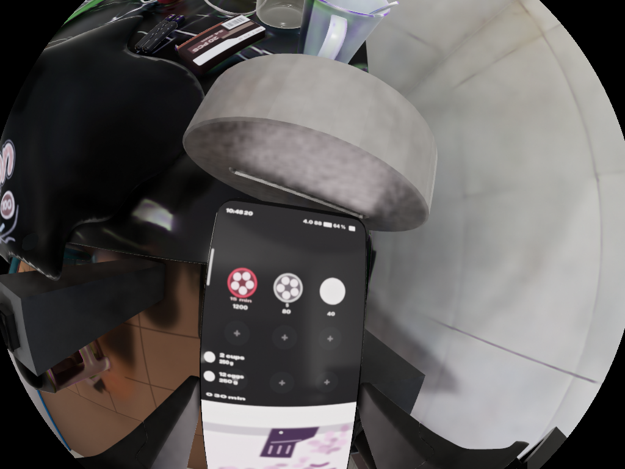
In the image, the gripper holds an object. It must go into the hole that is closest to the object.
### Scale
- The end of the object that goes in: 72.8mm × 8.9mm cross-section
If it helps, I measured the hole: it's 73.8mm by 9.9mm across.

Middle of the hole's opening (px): (300, 193)
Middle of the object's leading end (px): (295, 207)
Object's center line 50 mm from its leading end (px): (286, 314)
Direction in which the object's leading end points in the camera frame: [0.06, -0.95, 0.29]
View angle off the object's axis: 66 degrees
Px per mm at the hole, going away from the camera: 0.5
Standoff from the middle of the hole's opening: 7 mm
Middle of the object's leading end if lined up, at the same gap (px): (295, 207)
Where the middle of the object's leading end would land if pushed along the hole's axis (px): (300, 193)
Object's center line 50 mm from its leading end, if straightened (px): (264, 306)
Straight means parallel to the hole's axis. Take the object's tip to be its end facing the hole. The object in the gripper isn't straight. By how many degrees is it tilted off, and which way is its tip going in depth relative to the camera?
13°, tip away from the camera
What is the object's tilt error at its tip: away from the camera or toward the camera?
The tip is off by 13° away from the camera.
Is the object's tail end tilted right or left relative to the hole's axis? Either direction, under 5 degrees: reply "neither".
Right
